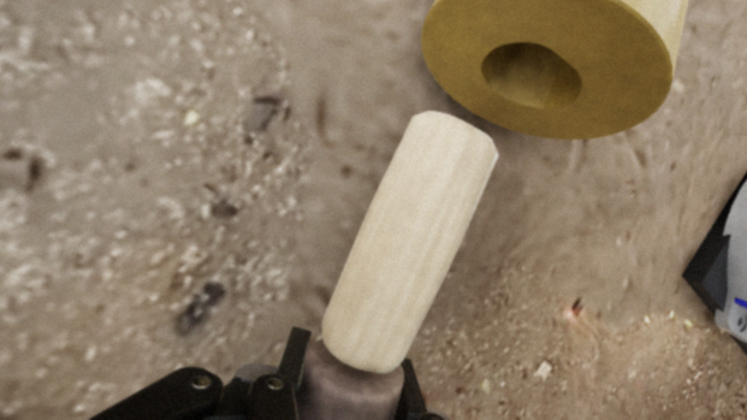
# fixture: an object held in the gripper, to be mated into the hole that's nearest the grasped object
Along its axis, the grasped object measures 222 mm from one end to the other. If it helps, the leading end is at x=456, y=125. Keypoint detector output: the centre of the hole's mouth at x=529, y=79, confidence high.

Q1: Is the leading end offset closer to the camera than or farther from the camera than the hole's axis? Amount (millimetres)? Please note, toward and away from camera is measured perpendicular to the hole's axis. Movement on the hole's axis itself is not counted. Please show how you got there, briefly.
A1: Leading end at x=456, y=125, hole at x=529, y=79
Gap along the axis ≈ 28.4 mm
Pushed straight in, it lands at x=480, y=68
Its miss has a component of 6.3 px farther from the camera
Scale that way ≈ 1.47 px/mm
Offset = 6.3 / 1.47 = 4.3 mm
Answer: Farther, 4.3 mm

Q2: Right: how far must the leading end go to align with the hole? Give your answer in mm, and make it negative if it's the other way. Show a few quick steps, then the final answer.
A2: Leading end at x=456, y=125, hole at x=529, y=79
Gap along the axis ≈ 28.4 mm
Pushed straight in, it lands at x=480, y=68
Its miss has a component of 49.4 px left
Scale that way ≈ 2.44 px/mm
Offset = 49.4 / 2.44 = 20.2 mm
Answer: 20.2

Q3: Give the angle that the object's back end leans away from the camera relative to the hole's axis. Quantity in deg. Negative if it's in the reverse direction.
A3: 14

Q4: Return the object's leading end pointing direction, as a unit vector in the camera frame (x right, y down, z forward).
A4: [0.37, -0.93, 0.07]

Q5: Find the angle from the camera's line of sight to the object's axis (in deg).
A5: 79°

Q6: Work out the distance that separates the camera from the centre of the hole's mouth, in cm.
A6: 15.0 cm

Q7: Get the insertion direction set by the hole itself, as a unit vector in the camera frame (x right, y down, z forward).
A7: [0.38, -0.87, 0.31]
